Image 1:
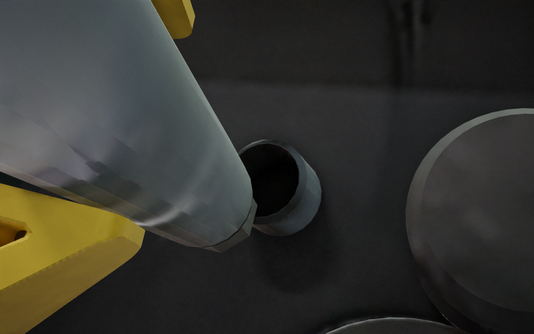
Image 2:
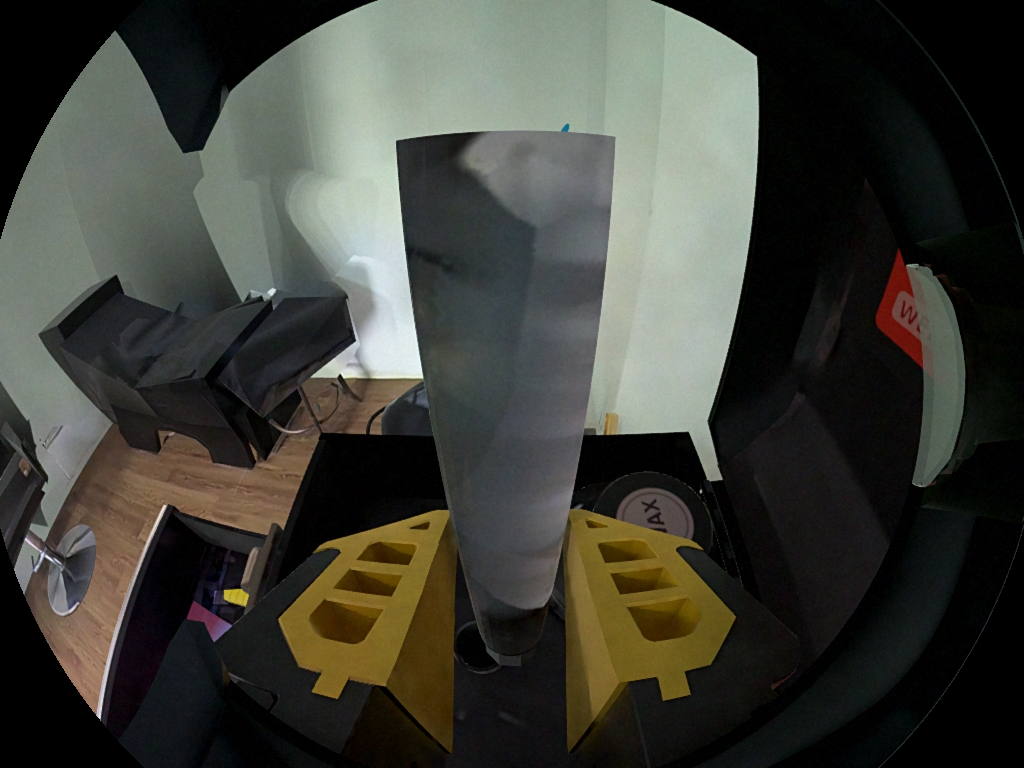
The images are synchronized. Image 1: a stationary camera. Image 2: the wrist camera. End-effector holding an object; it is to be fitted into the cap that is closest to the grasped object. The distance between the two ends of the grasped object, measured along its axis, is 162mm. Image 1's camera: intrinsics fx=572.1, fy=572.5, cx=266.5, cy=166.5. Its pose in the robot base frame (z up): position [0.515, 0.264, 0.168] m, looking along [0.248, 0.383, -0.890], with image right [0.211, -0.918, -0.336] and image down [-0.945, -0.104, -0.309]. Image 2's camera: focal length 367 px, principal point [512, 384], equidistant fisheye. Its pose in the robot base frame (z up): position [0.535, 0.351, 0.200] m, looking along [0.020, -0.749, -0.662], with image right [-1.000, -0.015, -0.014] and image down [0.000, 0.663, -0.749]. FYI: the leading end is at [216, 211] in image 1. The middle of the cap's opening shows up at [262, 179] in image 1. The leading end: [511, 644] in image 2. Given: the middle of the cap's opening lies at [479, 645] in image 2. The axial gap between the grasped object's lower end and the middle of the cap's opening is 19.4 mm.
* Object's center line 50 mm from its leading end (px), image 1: [160, 153]
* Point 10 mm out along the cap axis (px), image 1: [249, 168]
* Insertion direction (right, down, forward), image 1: [0.34, 0.31, 0.89]
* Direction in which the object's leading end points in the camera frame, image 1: [0.11, 0.27, 0.96]
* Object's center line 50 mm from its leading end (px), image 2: [510, 586]
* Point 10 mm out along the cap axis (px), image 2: [477, 642]
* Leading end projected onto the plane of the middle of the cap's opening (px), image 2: [512, 650]
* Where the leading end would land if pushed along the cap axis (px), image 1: [245, 228]
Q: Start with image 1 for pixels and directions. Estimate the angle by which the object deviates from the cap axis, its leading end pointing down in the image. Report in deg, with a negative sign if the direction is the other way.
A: -3
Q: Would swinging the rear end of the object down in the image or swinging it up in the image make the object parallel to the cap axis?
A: Up
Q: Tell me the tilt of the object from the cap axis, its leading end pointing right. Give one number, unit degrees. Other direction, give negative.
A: -13
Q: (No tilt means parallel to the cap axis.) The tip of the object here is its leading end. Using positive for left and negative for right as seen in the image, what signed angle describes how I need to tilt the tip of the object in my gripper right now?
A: -13°
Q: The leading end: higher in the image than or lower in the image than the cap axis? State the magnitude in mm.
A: Lower, 14.0 mm
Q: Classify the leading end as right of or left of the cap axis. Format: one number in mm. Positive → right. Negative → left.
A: -5.1
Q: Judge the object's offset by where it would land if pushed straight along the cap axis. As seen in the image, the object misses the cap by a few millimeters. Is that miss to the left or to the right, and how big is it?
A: To the left, 5.1 mm
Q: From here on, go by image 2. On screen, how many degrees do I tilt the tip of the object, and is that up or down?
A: 14°, up
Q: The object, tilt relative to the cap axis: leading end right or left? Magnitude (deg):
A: 0 degrees
